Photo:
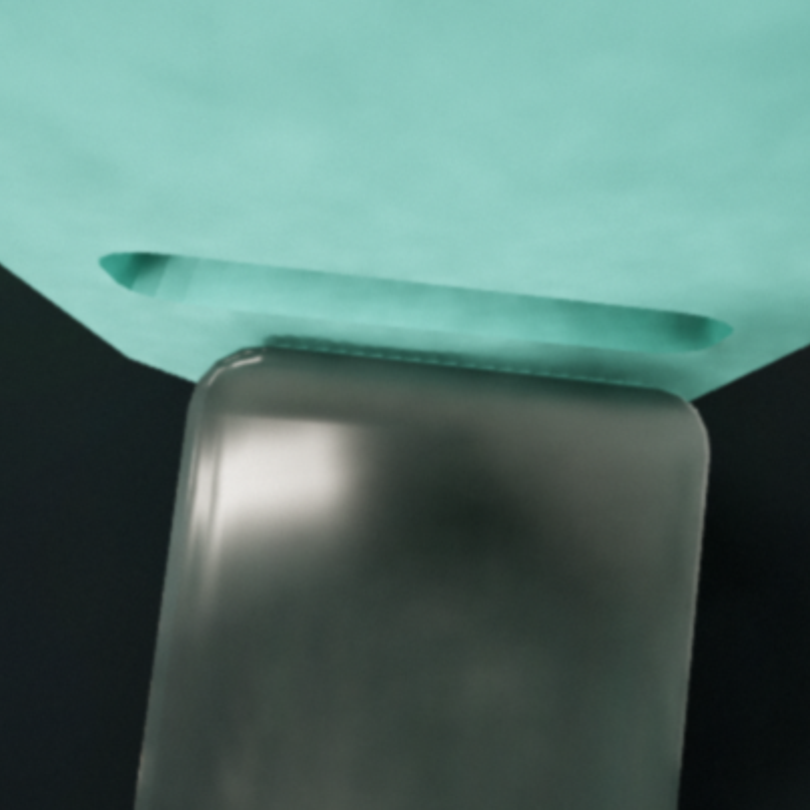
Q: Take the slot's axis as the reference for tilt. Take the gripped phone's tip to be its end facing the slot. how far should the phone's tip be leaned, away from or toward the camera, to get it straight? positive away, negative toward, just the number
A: +24°

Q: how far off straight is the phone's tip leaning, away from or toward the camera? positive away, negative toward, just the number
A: -24°

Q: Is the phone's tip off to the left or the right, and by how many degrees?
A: The right, 4°

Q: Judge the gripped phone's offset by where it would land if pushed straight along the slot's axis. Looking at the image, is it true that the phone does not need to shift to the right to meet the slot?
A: Yes

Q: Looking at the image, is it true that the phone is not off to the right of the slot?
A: No

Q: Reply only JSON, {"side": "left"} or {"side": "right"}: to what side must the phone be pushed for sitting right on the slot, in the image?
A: {"side": "left"}

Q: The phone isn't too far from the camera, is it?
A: Yes, it is.

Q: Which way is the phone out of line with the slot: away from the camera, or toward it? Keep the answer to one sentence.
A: It is out of line away from the camera.

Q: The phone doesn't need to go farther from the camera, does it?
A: No, it doesn't.
